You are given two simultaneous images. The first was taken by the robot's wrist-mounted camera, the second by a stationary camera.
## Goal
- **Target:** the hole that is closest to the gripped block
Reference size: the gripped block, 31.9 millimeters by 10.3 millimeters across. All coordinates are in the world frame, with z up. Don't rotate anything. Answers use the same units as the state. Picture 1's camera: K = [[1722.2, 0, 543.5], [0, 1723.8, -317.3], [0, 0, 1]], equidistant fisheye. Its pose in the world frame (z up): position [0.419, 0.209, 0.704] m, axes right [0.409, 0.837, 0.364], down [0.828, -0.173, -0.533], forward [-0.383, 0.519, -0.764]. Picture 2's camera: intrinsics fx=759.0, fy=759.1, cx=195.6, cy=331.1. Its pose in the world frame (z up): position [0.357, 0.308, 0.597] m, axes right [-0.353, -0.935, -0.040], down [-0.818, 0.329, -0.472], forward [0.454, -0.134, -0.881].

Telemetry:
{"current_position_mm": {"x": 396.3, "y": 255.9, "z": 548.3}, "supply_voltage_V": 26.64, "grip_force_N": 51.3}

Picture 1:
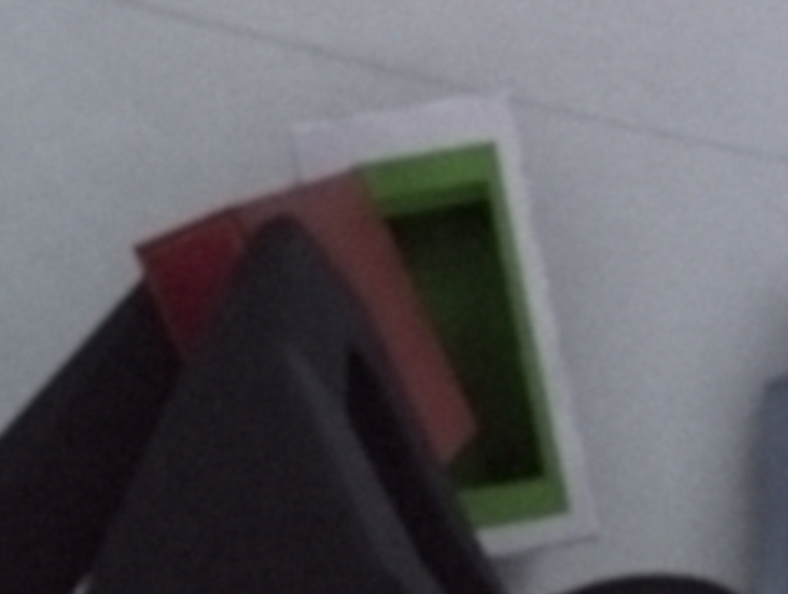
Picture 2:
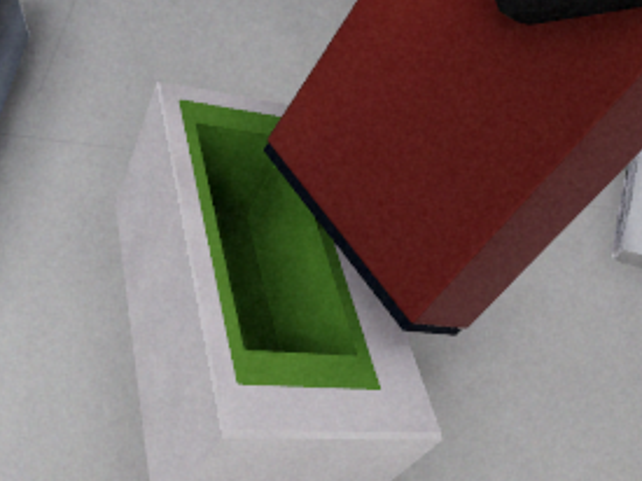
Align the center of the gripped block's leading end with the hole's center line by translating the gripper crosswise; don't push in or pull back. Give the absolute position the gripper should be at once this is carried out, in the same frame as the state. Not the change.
{"x": 402.1, "y": 262.1, "z": 550.8}
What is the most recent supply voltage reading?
26.64 V
